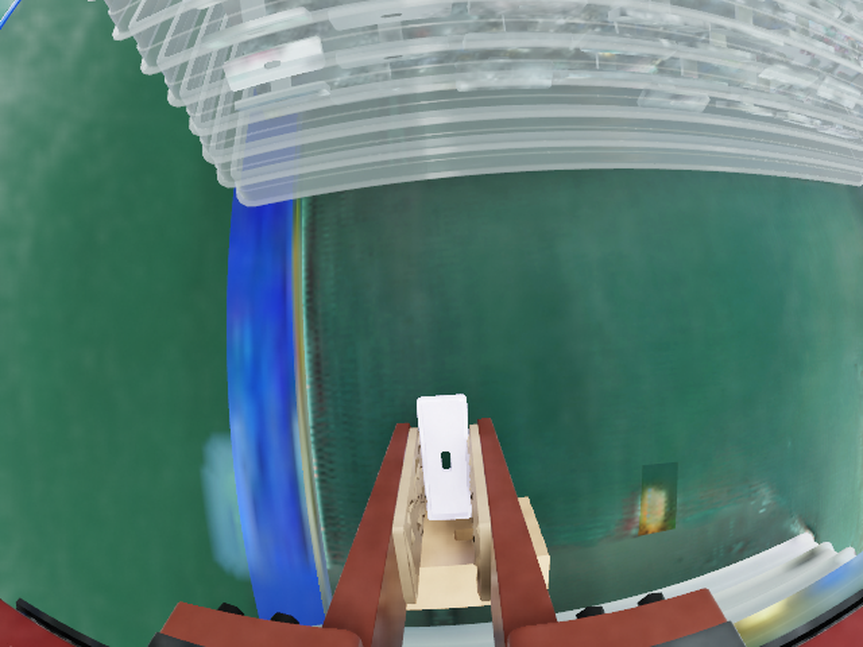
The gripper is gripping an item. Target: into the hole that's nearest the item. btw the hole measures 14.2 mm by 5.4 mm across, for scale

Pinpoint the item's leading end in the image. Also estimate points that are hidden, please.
(450, 516)

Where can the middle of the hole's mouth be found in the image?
(479, 533)

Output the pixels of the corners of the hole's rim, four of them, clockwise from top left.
(453, 529), (503, 525), (505, 536), (454, 541)

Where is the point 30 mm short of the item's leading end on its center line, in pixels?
(443, 419)

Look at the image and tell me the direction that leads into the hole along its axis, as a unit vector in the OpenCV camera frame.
[0.09, 0.99, 0.14]

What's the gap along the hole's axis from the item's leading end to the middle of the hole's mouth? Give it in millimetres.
7 mm

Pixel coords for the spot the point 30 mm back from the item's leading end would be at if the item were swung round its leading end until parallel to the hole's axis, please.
(441, 417)

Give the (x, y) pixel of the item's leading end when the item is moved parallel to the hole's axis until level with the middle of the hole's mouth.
(452, 535)

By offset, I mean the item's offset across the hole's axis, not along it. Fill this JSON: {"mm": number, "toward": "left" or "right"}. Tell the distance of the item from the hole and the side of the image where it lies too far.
{"mm": 8, "toward": "left"}

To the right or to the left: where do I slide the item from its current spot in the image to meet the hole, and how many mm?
To the right, 8 mm

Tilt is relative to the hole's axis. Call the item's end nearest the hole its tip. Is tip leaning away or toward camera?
away

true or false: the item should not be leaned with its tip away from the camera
true

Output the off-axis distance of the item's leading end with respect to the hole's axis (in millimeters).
8 mm
